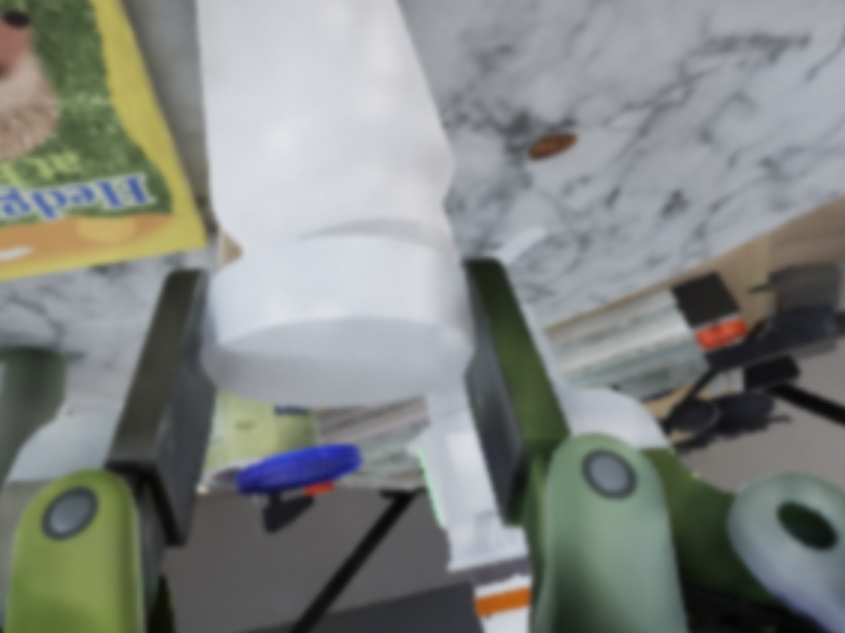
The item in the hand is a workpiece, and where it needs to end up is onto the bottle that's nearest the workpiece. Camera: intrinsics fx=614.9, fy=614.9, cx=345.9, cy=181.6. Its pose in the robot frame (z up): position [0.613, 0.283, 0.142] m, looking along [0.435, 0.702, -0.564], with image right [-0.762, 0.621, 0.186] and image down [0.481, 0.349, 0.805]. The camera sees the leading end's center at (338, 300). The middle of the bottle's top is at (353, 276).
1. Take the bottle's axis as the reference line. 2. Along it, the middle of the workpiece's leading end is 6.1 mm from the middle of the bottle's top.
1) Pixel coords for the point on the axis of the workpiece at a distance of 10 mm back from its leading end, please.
(341, 353)
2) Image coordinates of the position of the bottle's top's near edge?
(343, 223)
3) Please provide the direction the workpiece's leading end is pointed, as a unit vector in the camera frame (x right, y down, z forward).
[-0.05, -0.82, 0.57]
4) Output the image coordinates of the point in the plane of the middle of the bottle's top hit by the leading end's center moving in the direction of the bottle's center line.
(332, 270)
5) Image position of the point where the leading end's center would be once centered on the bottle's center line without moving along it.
(359, 305)
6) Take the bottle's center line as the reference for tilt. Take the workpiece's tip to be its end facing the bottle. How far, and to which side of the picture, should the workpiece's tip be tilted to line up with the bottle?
8.0° to the left
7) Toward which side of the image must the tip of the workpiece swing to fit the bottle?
Left
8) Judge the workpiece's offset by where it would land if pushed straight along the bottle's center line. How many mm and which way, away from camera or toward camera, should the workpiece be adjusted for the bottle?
5 mm away from the camera.
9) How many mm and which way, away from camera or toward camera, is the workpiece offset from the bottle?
5 mm toward the camera.
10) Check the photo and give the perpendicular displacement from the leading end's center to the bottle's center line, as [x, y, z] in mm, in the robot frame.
[-0.3, 5.8, 0.0]
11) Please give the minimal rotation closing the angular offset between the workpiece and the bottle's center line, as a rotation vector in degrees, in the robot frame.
[-5, -6, 0]
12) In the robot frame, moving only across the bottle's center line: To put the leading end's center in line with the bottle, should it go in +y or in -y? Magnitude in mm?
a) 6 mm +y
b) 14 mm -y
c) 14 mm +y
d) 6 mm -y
a
